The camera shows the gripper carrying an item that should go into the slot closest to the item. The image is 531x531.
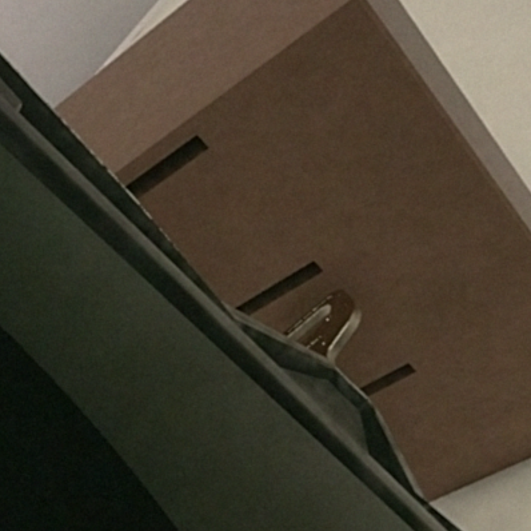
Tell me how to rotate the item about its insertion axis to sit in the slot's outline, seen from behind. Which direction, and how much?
Clockwise, 8 degrees
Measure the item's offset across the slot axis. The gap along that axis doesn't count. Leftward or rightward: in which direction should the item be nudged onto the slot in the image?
Leftward
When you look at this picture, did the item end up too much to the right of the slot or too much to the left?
right
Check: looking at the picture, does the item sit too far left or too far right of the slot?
Too far right
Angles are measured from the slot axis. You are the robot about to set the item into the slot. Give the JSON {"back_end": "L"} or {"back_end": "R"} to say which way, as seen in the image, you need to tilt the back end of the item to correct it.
{"back_end": "R"}
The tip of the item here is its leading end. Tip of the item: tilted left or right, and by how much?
Right by 3°
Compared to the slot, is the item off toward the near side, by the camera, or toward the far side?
Toward the near side, 1 mm.
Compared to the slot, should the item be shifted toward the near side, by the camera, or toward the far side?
Toward the far side, 1 mm.
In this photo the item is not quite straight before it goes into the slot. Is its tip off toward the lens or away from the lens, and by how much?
Away from the lens, 17°
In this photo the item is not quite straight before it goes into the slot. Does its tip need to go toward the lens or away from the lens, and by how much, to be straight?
Toward the lens, 17°
